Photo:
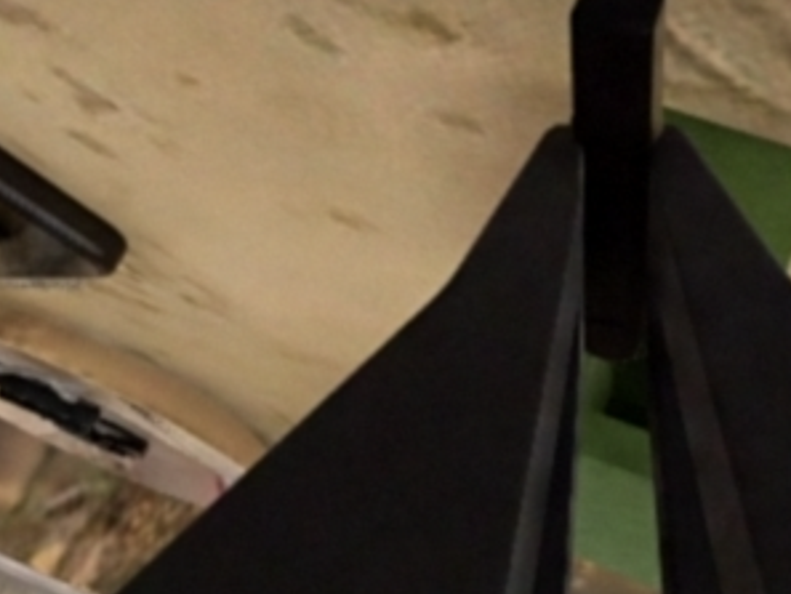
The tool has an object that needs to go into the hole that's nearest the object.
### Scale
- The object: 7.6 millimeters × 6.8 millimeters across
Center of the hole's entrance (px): x=645, y=374
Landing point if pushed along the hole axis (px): x=617, y=377
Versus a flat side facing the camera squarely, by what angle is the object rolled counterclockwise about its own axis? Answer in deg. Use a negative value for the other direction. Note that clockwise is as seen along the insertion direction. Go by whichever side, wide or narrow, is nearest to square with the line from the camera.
-14.2
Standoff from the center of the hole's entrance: 11.9 mm
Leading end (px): x=618, y=336
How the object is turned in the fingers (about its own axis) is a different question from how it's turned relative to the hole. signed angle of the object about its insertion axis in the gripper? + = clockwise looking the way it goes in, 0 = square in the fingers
+14.8°
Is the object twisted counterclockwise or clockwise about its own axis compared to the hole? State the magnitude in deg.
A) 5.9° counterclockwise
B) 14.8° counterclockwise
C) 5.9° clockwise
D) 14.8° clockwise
A
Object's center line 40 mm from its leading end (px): x=617, y=57
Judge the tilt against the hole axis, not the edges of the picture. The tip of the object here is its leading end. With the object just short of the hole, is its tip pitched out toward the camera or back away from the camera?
Out toward the camera
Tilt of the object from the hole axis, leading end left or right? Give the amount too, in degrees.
Right, 1.1°
